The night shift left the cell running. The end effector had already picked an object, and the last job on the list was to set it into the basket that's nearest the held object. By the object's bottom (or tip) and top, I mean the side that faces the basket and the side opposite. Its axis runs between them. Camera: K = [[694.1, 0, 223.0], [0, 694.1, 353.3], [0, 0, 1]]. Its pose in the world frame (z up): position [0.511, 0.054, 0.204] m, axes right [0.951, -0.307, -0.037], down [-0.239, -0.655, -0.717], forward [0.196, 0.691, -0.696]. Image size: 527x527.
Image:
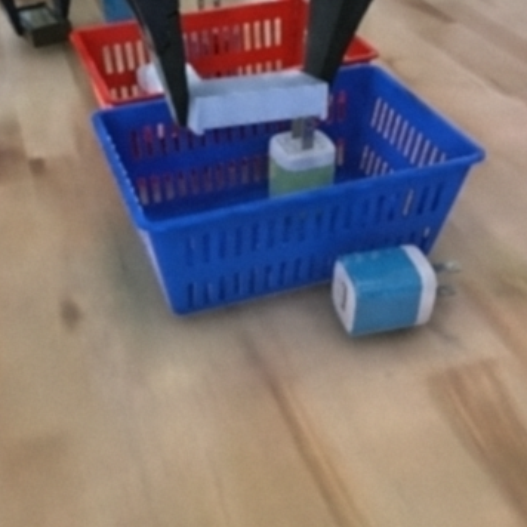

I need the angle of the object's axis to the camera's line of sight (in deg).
76 deg
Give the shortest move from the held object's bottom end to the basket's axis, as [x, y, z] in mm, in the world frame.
[11.2, -2.6, 0.0]
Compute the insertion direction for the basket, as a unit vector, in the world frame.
[0.00, 0.00, -1.00]
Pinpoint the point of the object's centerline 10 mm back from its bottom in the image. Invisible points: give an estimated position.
[250, 94]
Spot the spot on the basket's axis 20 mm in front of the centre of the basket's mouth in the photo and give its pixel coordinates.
[277, 88]
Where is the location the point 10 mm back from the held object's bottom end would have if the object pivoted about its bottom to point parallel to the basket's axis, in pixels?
[250, 96]
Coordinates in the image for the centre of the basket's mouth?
[276, 131]
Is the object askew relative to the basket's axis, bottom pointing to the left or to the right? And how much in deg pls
Right, 1 deg
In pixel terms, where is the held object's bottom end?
[250, 118]
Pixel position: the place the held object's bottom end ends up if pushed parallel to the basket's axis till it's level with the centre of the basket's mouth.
[250, 133]
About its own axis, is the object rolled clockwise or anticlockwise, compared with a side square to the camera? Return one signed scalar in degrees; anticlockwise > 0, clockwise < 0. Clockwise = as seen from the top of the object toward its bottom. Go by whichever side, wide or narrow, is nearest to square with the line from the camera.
19
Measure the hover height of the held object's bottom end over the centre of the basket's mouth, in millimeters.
7.3 mm
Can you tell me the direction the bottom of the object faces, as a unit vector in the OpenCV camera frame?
[0.04, 0.84, 0.54]
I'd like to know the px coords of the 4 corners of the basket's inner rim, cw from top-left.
[97, 112], [370, 65], [480, 153], [147, 223]
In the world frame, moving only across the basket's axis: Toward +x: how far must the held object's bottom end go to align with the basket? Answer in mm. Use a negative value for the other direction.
11.2
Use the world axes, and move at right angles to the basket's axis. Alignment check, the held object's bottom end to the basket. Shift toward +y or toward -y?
-y
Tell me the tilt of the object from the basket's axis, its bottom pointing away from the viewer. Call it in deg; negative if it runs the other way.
-12
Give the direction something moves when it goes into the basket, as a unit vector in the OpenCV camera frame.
[0.04, 0.72, 0.70]
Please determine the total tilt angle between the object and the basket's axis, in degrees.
12 deg
